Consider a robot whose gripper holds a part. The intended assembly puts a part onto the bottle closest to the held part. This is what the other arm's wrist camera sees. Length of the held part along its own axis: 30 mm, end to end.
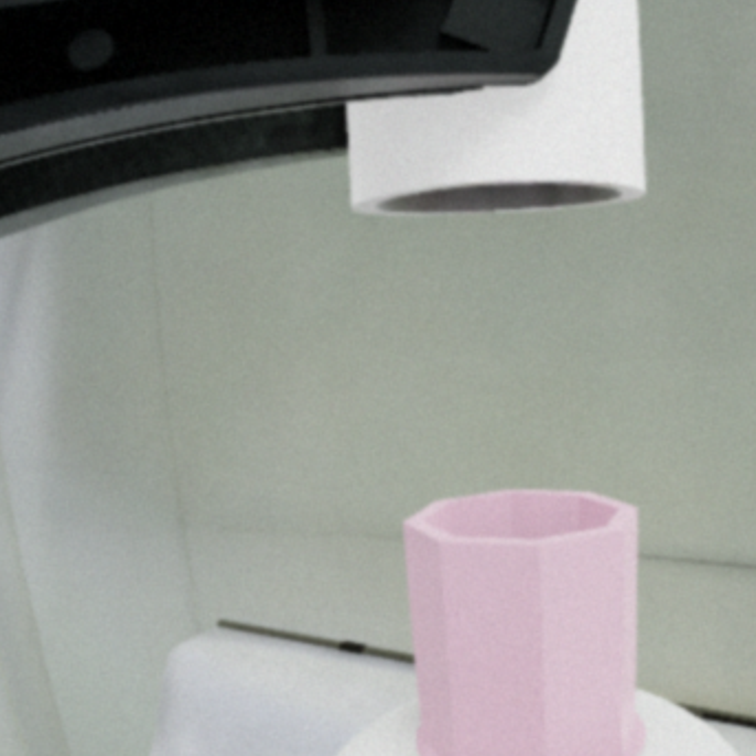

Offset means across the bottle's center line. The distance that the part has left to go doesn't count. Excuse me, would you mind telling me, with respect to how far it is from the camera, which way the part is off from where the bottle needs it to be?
Too far from the camera
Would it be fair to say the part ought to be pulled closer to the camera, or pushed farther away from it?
pulled
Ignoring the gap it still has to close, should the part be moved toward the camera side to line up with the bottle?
Yes
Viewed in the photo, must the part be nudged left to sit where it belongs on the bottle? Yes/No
No
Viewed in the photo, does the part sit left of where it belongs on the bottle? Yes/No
Yes
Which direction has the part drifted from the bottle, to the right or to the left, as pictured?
It has drifted to the left.
